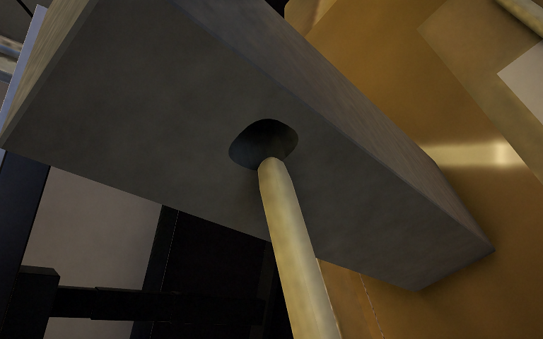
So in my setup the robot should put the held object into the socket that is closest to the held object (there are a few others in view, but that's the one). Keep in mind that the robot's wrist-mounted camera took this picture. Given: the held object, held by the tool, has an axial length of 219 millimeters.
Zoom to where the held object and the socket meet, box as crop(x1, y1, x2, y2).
crop(140, 49, 430, 339)
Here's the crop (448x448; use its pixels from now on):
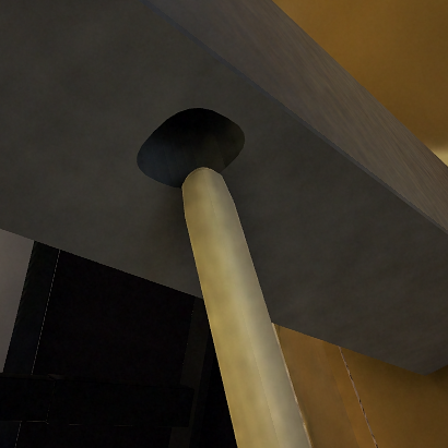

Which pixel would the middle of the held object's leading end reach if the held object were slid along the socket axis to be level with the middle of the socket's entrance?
(197, 164)

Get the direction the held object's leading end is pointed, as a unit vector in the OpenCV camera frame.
[-0.22, -0.81, 0.54]

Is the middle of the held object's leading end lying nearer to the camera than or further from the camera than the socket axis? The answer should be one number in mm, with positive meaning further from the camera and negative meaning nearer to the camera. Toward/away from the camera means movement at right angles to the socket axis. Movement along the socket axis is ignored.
1.7

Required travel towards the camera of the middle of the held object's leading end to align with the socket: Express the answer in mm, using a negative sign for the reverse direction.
1.7

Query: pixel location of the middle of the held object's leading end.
(200, 176)

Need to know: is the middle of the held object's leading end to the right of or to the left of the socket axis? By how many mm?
0.1 mm right

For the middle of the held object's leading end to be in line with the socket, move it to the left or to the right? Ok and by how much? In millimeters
0.1 mm left

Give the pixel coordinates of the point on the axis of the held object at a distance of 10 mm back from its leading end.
(231, 291)

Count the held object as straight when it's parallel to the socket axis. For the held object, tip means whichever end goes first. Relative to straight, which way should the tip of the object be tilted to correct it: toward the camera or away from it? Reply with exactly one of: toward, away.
away

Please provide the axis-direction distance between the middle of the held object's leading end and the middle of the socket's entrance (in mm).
1.3

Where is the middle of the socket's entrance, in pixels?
(191, 151)
